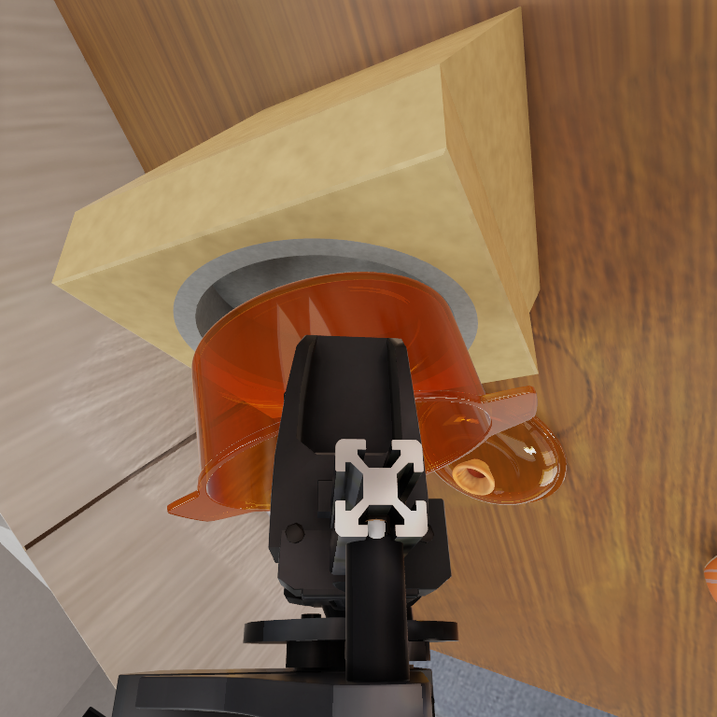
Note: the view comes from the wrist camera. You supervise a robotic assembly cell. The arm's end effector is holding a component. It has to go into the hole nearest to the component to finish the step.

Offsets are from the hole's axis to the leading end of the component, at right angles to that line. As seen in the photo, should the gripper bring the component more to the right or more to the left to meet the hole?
It should bring it more to the right.

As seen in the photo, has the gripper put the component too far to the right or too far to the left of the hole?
It has put it too far to the left.

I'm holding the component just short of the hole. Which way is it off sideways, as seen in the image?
Left.

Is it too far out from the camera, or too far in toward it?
Too far in toward the camera, 12.2 mm.

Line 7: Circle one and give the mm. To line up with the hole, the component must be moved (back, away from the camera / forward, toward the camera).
Back, away from the camera, 12.2 mm

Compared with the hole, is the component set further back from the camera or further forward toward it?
Further forward

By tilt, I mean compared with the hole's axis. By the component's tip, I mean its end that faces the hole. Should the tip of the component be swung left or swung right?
It should be swung right.

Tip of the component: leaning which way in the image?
Left
